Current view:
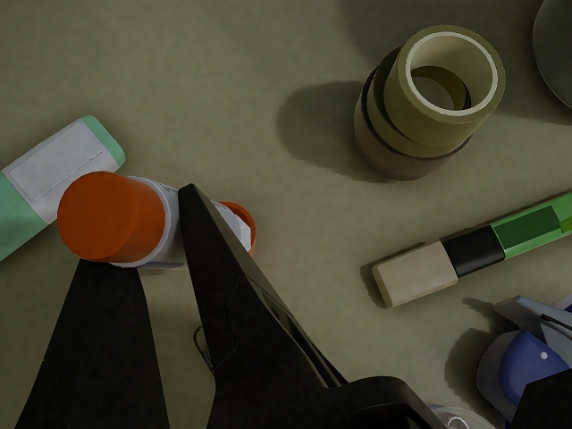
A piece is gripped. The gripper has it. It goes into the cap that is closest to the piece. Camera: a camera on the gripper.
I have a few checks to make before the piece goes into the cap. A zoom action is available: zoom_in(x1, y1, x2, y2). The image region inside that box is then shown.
zoom_in(160, 130, 320, 290)
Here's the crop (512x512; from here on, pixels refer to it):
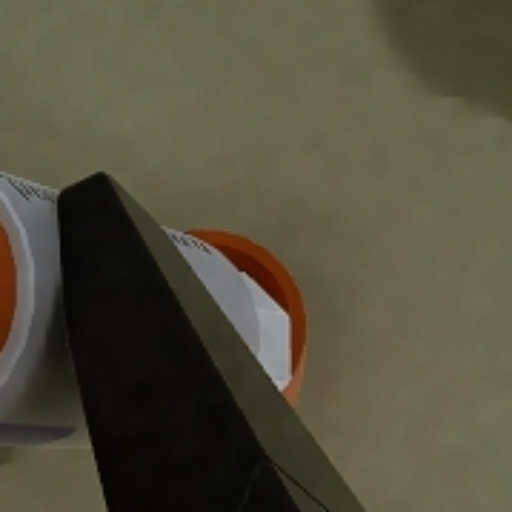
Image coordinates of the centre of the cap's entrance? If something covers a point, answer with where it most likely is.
(204, 326)
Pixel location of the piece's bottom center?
(216, 351)
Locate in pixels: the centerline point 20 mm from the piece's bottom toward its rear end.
(141, 338)
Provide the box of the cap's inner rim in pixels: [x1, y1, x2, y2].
[117, 243, 291, 411]
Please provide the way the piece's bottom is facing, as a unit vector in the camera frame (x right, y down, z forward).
[0.25, 0.10, 0.96]
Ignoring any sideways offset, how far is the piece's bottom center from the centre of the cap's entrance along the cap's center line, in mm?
Can't tell exactly from nearly end-on: about 0 to 20 mm. A look from the side would help.
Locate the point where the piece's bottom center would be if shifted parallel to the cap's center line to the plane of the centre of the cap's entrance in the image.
(217, 365)
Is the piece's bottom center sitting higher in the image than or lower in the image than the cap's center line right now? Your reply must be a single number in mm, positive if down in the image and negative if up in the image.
4
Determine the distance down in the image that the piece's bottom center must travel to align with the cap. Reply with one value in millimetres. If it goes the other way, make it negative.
-4
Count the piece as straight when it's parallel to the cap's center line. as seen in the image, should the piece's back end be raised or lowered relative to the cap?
it should be raised.
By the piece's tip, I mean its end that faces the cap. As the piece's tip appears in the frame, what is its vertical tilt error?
Tip tilted up
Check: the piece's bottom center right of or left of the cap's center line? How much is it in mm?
1 mm right
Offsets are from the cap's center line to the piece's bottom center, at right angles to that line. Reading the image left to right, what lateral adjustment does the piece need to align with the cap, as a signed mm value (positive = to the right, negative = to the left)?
-1 mm
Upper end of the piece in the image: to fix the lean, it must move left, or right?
right
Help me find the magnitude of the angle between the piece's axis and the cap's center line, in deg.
21.1
